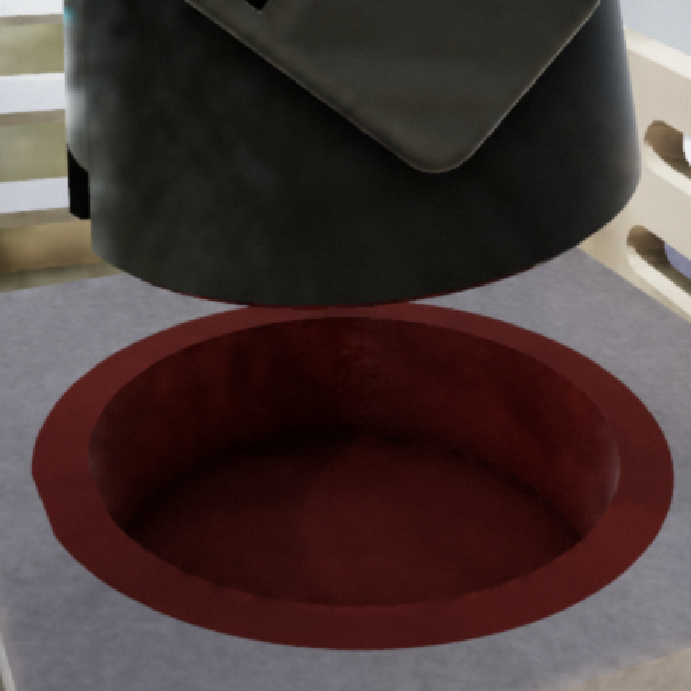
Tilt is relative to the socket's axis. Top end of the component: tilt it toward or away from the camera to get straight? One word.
away
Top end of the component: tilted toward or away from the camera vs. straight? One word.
toward
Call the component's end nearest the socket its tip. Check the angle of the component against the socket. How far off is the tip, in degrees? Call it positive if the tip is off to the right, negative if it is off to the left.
+6°
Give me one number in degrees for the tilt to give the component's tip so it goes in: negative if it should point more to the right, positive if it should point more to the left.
+6°
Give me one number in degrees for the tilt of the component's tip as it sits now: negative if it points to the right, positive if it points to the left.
-6°
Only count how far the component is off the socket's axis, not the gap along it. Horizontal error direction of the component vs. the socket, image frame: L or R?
L
